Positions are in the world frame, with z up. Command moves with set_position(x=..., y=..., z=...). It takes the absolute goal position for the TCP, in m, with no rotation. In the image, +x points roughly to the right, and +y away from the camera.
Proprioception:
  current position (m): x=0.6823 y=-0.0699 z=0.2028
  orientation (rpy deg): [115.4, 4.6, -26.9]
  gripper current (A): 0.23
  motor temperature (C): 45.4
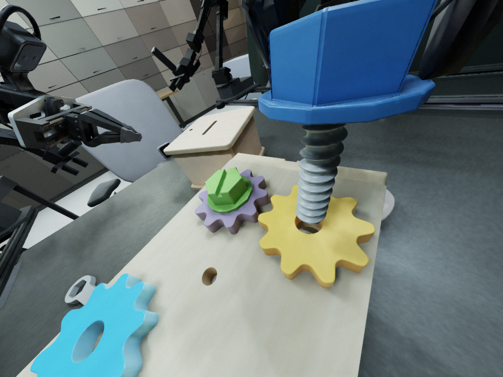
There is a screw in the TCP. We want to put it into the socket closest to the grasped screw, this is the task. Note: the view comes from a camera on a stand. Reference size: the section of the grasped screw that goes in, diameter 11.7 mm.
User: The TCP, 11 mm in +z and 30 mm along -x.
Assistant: set_position(x=0.6523, y=-0.0699, z=0.2138)
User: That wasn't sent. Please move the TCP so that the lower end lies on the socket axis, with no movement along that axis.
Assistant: set_position(x=0.6825, y=-0.0652, z=0.2028)
